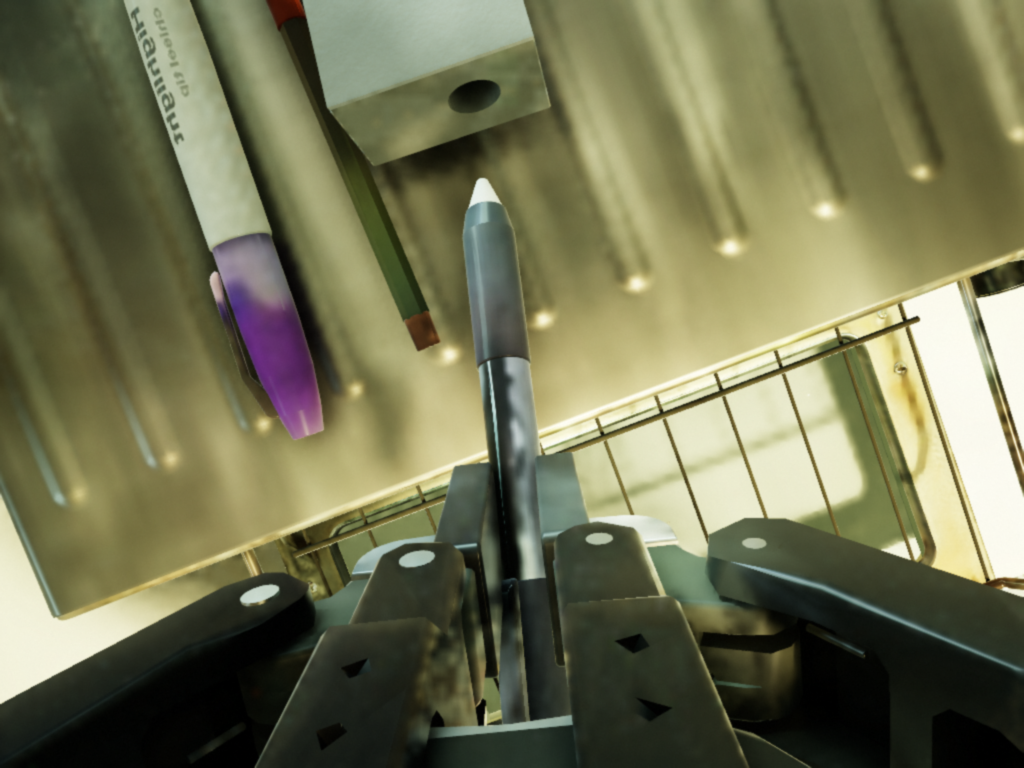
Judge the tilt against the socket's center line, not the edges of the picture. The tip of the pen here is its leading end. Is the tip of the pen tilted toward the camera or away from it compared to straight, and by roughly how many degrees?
Away from the camera, 8.5°

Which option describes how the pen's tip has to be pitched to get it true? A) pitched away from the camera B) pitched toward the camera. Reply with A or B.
B

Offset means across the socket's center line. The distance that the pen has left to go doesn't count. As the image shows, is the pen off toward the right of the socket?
No

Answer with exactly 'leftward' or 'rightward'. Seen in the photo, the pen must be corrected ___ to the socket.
rightward

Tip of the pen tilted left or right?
Right

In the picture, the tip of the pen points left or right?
right
